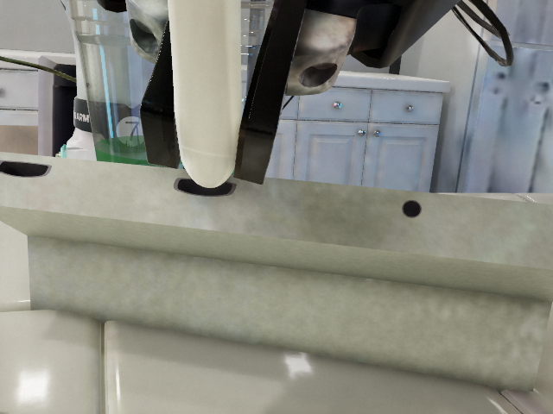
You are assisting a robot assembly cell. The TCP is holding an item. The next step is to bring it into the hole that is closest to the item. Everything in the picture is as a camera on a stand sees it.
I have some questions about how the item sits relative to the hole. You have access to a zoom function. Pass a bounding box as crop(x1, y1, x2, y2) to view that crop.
crop(40, 30, 300, 290)
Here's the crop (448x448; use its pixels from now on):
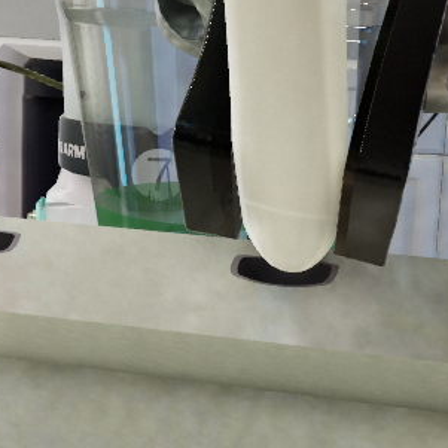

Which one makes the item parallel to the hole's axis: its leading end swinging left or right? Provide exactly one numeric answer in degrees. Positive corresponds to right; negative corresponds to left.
14

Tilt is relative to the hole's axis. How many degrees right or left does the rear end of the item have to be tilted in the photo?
14° left.

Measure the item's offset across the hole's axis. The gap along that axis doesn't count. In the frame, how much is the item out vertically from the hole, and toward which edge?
3 mm, toward the bottom edge
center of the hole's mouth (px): (283, 272)
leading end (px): (290, 267)
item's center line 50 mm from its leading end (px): (287, 76)
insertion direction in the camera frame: [0.14, 0.35, 0.93]
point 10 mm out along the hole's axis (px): (265, 246)
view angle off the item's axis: 22 degrees

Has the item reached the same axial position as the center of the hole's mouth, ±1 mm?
no
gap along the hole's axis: 8 mm
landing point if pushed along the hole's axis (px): (303, 287)
